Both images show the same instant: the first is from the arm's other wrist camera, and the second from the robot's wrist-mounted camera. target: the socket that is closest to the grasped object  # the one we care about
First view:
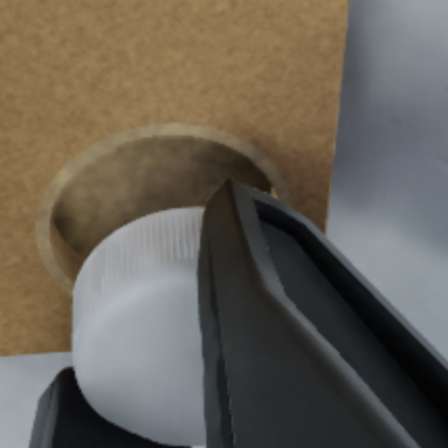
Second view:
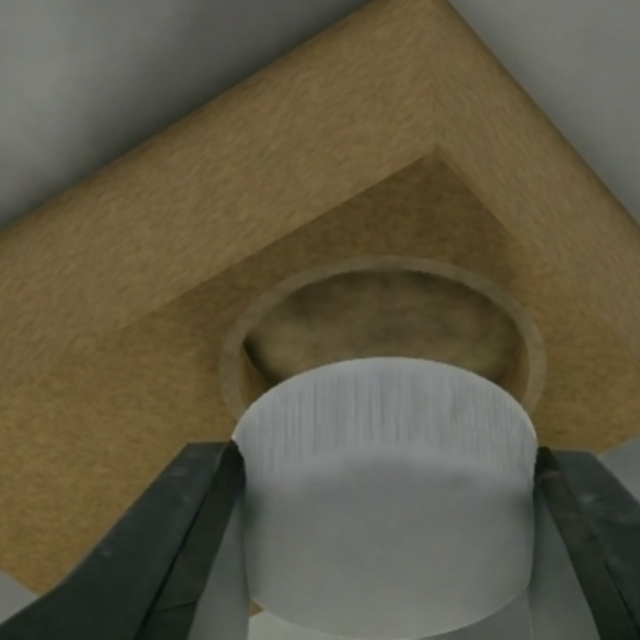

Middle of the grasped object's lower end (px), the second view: (383, 454)
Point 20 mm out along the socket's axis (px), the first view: (181, 341)
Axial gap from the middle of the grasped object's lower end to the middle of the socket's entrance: 12.1 mm
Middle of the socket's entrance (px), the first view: (166, 229)
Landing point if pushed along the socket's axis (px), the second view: (381, 358)
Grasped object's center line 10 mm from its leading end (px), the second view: (386, 548)
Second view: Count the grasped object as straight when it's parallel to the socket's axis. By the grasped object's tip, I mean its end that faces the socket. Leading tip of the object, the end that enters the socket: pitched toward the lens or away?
Toward the lens
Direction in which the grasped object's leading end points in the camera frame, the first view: [-0.10, -0.62, 0.78]
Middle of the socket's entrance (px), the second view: (383, 375)
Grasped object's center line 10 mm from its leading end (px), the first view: (197, 358)
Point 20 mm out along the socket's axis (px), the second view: (387, 541)
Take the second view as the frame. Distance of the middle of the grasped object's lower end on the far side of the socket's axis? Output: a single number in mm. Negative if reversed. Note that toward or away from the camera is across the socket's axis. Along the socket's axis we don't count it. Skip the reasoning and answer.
-2.4
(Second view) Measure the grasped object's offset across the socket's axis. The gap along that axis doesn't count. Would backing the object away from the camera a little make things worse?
No
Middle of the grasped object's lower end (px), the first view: (192, 300)
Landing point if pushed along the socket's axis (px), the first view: (182, 235)
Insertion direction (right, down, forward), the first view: [-0.16, -0.64, 0.75]
